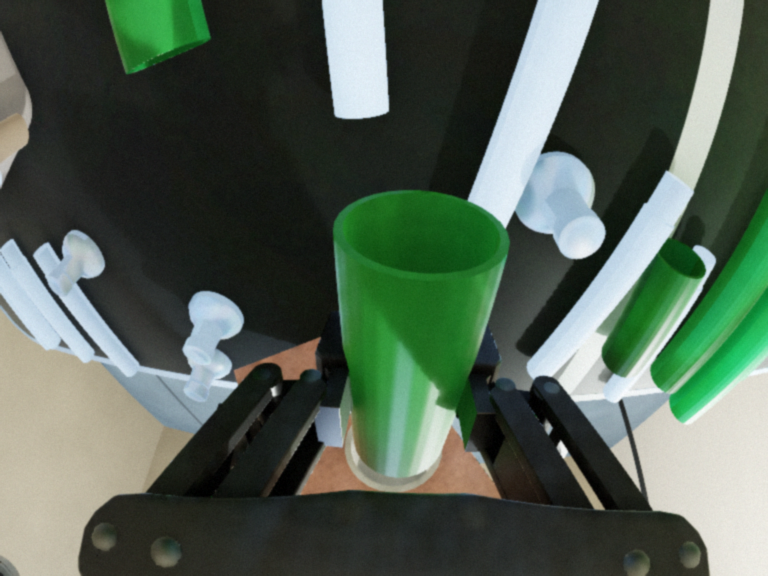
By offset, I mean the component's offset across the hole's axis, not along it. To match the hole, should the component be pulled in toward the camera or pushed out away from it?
Pushed out
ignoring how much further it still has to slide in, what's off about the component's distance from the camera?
it's too close
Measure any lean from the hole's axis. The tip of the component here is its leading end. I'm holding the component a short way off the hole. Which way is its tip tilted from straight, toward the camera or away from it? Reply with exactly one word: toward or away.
toward
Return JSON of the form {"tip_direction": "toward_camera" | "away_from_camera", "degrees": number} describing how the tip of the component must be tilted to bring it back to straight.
{"tip_direction": "away_from_camera", "degrees": 4}
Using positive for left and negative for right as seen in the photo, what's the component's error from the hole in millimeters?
-1.5 mm
